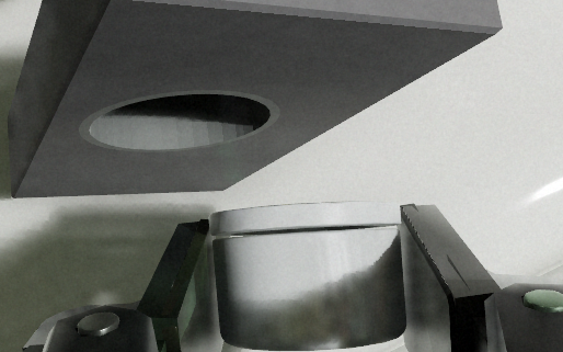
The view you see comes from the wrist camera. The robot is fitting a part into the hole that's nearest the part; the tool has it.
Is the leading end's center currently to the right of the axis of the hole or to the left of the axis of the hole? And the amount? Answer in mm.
18.8 mm right
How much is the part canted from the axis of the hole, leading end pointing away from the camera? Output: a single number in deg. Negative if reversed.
-5
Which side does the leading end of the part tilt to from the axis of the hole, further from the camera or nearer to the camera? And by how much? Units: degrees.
5° nearer
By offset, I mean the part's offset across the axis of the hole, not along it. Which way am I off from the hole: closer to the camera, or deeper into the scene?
Closer to the camera.
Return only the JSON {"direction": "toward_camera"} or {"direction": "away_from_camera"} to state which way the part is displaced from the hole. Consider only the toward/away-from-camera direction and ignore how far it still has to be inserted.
{"direction": "toward_camera"}
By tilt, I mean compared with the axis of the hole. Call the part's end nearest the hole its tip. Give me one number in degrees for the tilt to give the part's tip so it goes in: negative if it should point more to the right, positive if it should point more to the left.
+4°
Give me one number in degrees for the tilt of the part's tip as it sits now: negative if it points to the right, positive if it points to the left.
-4°
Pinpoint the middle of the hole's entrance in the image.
[181, 125]
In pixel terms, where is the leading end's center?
[303, 209]
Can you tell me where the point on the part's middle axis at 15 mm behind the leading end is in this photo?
[308, 303]
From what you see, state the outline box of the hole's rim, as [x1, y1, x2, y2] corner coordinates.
[89, 94, 270, 149]
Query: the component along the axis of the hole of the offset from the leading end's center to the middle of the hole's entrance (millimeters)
18.8
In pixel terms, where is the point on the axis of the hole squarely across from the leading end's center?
[192, 229]
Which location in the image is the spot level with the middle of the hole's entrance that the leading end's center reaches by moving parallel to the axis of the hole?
[287, 99]
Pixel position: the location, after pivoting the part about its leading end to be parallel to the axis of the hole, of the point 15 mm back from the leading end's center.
[316, 302]
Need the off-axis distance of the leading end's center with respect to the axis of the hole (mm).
20.2
